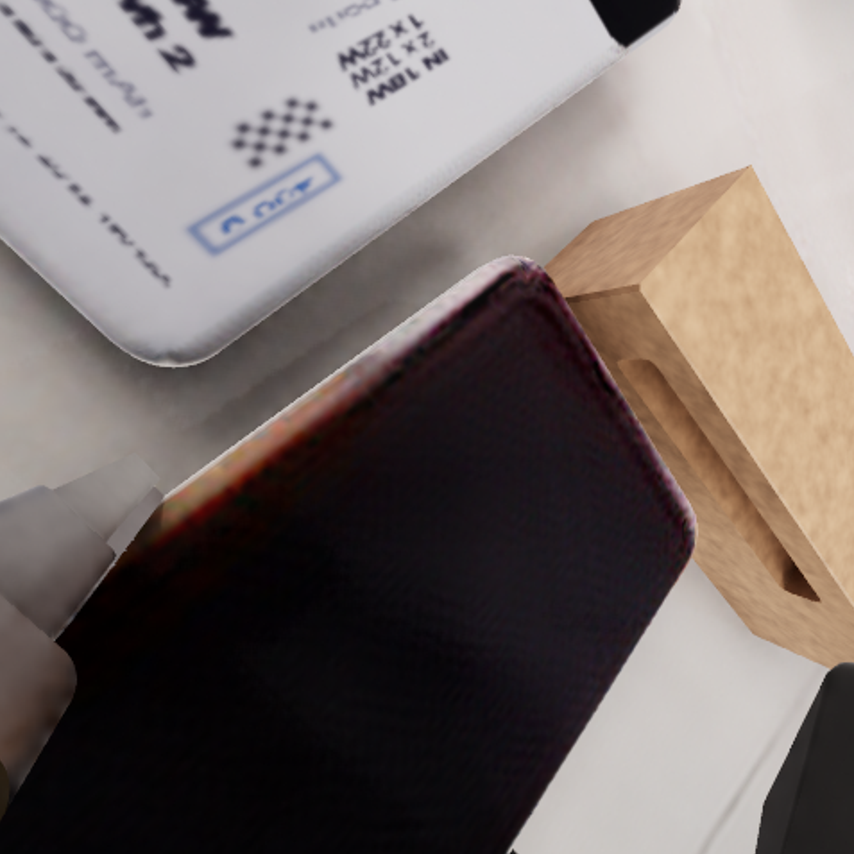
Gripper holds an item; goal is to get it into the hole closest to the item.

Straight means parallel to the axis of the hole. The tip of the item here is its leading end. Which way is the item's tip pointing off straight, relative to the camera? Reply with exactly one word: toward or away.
away
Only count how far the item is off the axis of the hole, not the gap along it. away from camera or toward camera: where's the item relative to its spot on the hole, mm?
toward camera, 14.7 mm
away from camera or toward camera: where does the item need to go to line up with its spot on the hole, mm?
away from camera, 14.7 mm
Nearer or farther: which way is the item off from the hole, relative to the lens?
Nearer
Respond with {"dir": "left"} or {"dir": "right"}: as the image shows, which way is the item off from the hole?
{"dir": "left"}
